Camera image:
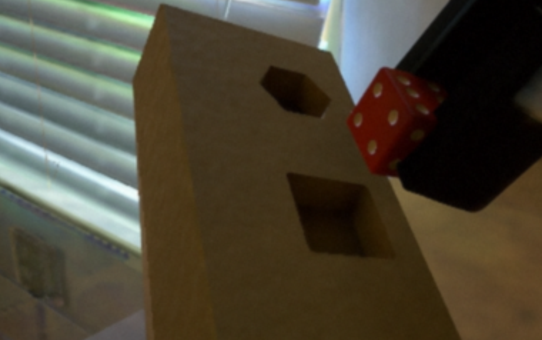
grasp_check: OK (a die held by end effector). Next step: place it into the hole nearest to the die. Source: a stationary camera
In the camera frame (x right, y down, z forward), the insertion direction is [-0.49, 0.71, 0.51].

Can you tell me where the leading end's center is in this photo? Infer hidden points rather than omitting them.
(387, 152)

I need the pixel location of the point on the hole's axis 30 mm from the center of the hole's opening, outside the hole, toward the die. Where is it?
(419, 103)

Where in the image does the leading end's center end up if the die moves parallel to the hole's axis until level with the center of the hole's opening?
(348, 208)

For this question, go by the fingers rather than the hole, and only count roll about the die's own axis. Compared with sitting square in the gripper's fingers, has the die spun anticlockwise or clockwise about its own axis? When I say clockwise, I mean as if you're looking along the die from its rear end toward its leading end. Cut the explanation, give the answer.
anticlockwise

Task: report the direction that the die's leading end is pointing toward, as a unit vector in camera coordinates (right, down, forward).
[-0.48, 0.71, 0.51]

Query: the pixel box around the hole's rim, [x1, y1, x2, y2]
[285, 171, 398, 259]

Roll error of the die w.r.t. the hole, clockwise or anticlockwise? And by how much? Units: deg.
2.6° anticlockwise

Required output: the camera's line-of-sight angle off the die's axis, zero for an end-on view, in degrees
59.3

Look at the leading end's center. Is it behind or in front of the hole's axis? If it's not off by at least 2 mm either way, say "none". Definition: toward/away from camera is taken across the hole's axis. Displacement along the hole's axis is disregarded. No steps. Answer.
behind

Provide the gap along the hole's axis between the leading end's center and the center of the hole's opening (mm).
16.2

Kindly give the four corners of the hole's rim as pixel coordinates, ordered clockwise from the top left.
(285, 171), (366, 184), (398, 259), (310, 253)

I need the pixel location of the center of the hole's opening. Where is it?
(341, 215)
